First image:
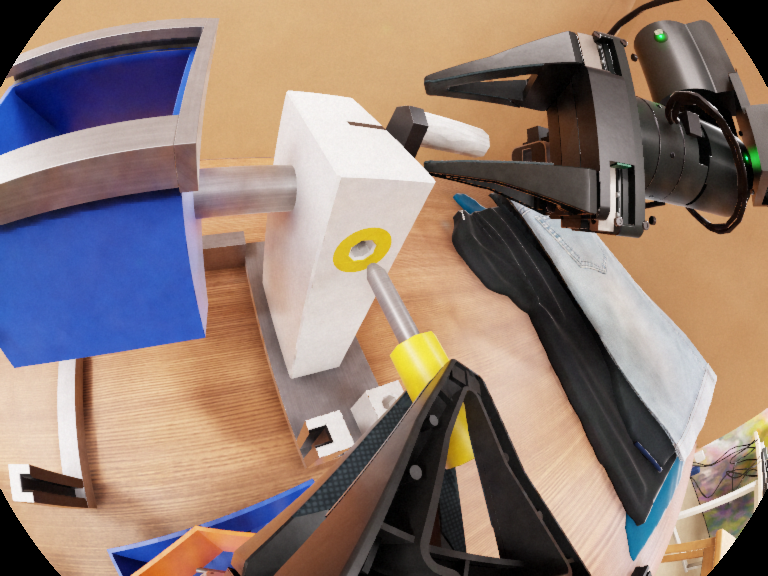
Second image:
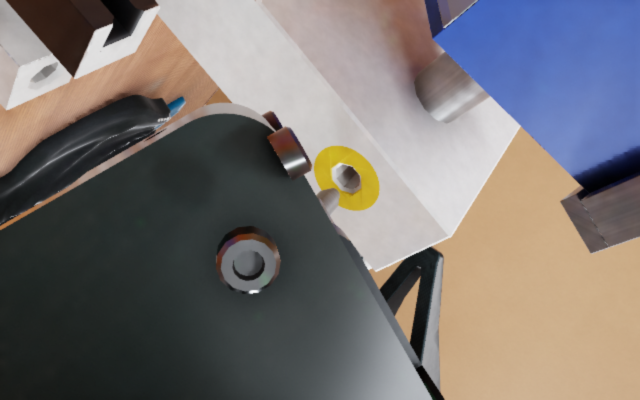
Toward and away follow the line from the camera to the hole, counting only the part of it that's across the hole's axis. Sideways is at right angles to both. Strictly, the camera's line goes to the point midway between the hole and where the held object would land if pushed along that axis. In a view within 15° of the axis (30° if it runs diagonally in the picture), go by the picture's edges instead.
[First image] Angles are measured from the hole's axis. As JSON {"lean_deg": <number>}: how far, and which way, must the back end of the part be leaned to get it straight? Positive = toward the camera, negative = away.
{"lean_deg": -2}
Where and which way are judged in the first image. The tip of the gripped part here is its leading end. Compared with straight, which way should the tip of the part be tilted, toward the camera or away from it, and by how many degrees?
Toward the camera, 2°
